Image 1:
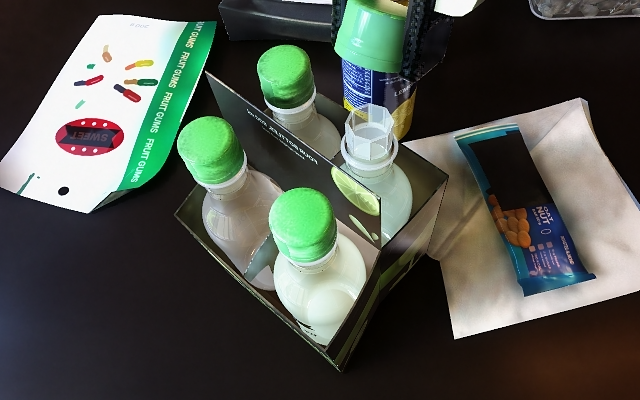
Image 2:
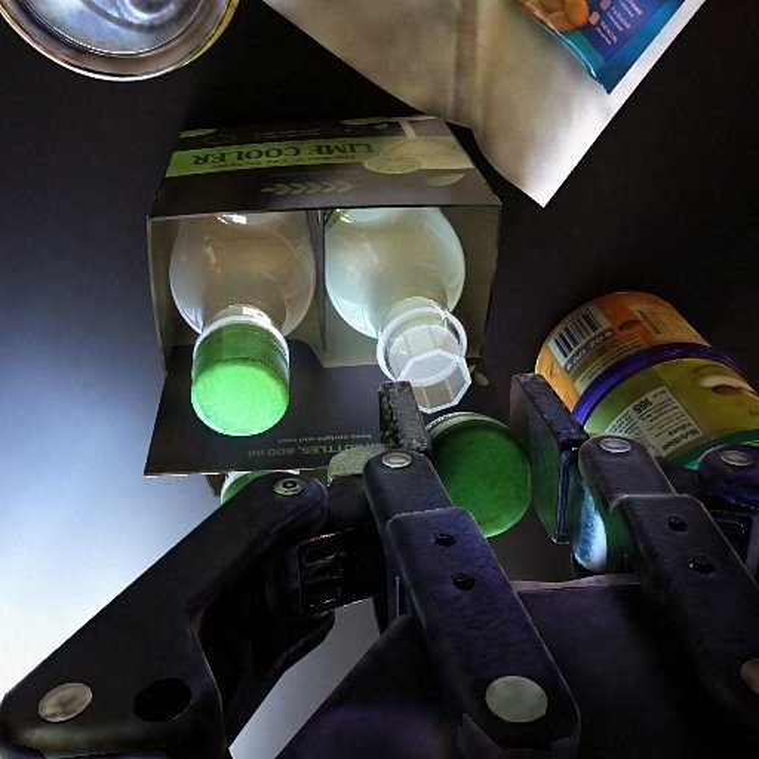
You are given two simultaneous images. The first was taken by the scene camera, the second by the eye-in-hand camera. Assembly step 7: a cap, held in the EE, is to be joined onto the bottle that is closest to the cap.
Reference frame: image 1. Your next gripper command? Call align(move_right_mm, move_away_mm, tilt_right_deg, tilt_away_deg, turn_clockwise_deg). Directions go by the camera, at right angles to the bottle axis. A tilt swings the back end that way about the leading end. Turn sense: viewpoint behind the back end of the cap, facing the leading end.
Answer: align(0.1, -0.4, -17, -28, 0)
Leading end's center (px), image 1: (369, 57)
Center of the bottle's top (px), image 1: (369, 122)
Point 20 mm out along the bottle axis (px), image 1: (369, 90)
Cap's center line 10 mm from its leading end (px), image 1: (378, 28)
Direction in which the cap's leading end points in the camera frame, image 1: [-0.23, 0.78, 0.58]
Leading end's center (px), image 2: (463, 468)
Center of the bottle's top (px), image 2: (433, 381)
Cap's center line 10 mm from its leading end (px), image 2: (471, 474)
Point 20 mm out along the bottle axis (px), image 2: (449, 426)
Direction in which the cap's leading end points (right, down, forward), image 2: [-0.07, -0.02, 1.00]
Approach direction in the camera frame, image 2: [-0.13, -0.55, 0.83]
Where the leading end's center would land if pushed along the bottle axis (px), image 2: (432, 381)
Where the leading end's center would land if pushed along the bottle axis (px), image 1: (369, 121)
